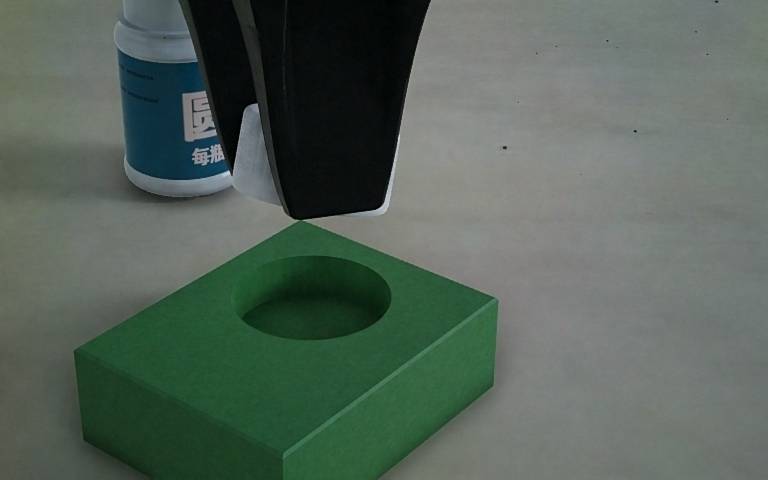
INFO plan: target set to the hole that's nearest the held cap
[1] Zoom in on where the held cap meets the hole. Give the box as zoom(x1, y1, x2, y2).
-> zoom(170, 140, 470, 440)
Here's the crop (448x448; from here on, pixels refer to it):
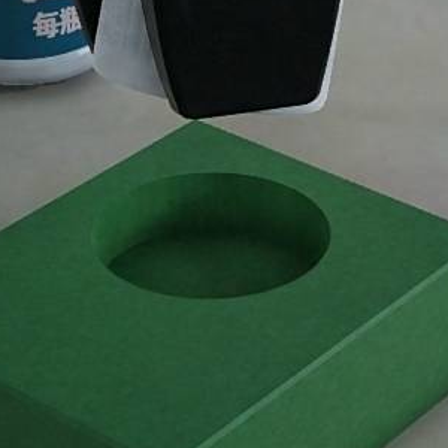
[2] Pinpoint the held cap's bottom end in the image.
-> (208, 84)
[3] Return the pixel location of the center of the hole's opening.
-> (211, 232)
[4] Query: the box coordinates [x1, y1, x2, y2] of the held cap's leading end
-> [91, 56, 324, 115]
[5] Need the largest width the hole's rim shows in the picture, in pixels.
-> 239 px
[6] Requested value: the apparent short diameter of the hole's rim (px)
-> 126 px
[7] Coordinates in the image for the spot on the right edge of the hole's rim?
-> (330, 230)
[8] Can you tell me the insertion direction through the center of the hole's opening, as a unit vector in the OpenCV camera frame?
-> [-0.01, 0.87, 0.50]
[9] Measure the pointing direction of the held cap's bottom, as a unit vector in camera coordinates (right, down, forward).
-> [-0.18, 0.96, 0.21]
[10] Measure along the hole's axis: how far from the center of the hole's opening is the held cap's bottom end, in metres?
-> 0.0267 m
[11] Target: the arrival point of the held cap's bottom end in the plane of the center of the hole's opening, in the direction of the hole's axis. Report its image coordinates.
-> (210, 234)
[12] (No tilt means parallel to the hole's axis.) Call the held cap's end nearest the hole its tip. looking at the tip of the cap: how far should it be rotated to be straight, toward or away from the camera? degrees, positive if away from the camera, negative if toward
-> +17°
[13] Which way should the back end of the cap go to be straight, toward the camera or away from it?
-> Toward the camera, by 17°.
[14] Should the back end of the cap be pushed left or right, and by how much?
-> Left, 10°
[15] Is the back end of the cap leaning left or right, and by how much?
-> Right, 10°
